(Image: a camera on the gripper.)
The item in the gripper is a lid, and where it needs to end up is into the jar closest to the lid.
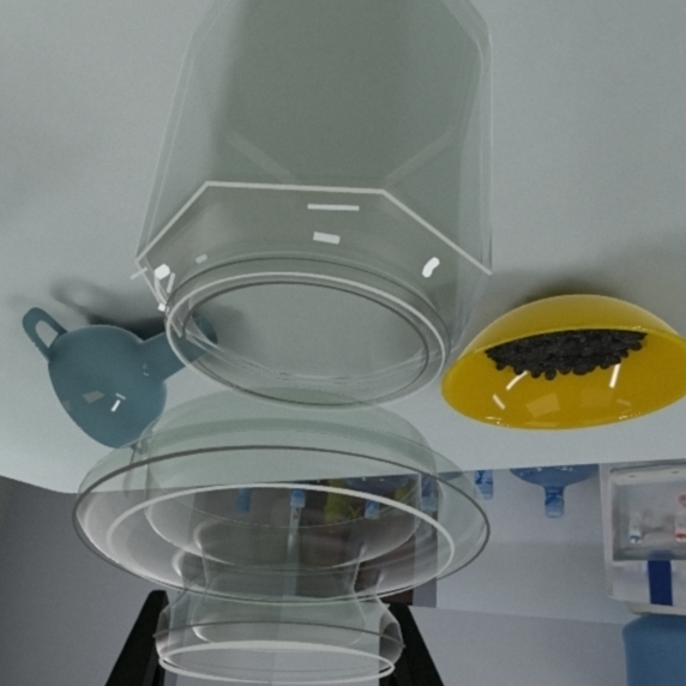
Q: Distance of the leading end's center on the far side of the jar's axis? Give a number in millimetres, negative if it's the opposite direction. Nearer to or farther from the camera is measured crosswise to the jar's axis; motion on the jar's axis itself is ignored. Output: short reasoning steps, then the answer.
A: Leading end at x=284, y=472, jar at x=305, y=357
Gap along the axis ≈ 49.6 mm
Pushed straight in, it lands at x=305, y=308
Its miss has a component of 47.9 px nearer to the camera
Scale that way ≈ 1.62 px/mm
Offset = 47.9 / 1.62 = 29.6 mm
Answer: -29.6
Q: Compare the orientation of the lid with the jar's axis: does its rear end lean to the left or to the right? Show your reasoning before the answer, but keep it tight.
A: Leading end at x=284, y=472
30 mm back along its center line: x=280, y=584
If it were straight, that would be at x=270, y=588
The difference has a component of 9.6 px to the right
At about 4.13 px/mm, that's 9.6 / 4.13 = 2.3 mm
Its rear end leans asin(2.3 / 30) = 4° that way, so its leading end points to the left
Answer: Right
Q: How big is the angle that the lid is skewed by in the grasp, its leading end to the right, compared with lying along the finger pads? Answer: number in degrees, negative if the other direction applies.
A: 0
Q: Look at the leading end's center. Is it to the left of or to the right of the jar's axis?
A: Left
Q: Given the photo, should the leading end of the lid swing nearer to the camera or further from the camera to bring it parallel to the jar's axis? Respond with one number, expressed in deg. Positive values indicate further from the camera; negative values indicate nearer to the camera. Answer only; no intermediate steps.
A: -14
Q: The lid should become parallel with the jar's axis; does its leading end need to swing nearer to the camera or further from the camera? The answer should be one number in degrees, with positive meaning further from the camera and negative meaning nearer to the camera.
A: -14
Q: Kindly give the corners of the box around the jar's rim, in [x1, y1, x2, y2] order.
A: [186, 284, 425, 404]
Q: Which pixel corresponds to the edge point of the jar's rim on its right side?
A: x=424, y=372
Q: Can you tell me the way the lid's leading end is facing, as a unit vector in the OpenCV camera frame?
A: [0.02, -0.87, 0.50]
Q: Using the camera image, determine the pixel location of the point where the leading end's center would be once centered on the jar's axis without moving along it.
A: x=288, y=497
